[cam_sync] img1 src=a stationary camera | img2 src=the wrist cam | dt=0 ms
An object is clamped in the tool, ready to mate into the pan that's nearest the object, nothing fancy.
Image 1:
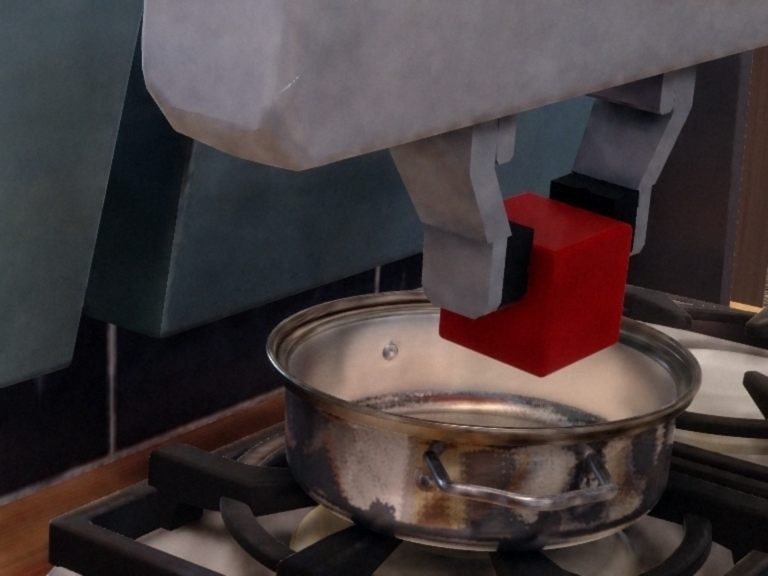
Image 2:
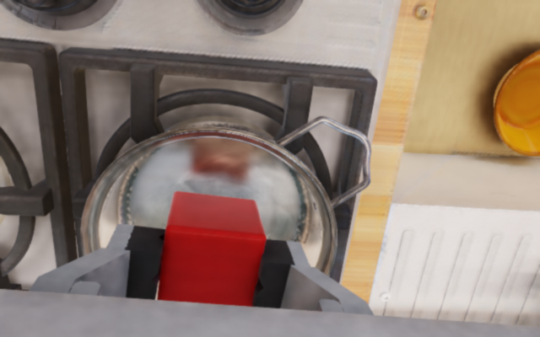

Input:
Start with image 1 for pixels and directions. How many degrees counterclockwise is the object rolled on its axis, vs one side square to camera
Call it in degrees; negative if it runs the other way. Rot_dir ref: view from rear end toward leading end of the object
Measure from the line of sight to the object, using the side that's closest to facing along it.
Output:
-34
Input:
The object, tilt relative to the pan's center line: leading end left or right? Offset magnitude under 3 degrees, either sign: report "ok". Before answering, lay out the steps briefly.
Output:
Leading end at (528, 341)
20 mm back along its center line: (537, 258)
If it were straight, that would be at (535, 255)
The difference has a component of 1.8 px right
At about 4.57 px/mm, that's 1.8 / 4.57 = 0.4 mm
Its rear end leans asin(0.4 / 20) = 1° that way, so its leading end points left
Answer: ok
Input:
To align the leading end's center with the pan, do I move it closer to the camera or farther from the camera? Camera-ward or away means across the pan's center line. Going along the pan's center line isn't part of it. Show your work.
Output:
Image 1: leading end at (528, 341), pan at (483, 351)
Image 2: leading end at (210, 231), pan at (212, 249)
Let g be the gap along the axis, d the offset away from image 1's camera, and s the offset to the right in image 1
s ≈ 9.9 mm
In image 1 it looks 3.0 mm out along the axis: 0.95 g + 0.31 d = 3.0
In image 2 it looks -1.5 mm across the axis (right is positive): -0.83 d - 0.56 s = -1.5
Solving: g = 4.7 mm, d = -4.9 mm
Answer: farther
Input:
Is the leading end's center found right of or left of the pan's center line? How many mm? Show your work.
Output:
Leading end at (528, 341), pan at (483, 351)
Gap along the axis ≈ 4.7 mm
Pushed straight in, it lands at (526, 361)
Its miss has a component of 43.9 px right
Scale that way ≈ 4.43 px/mm
Offset = 43.9 / 4.43 = 9.9 mm
Answer: right, 9.9 mm
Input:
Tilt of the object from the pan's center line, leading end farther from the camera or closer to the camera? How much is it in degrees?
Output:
farther, 6 degrees
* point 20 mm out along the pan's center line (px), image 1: (489, 267)
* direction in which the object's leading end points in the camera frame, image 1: [-0.07, 0.93, 0.37]
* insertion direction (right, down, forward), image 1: [-0.06, 0.96, 0.28]
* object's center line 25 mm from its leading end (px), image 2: (210, 268)
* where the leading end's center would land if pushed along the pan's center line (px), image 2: (211, 224)
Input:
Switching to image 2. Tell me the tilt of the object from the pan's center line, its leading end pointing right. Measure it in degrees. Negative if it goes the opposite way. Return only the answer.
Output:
-4
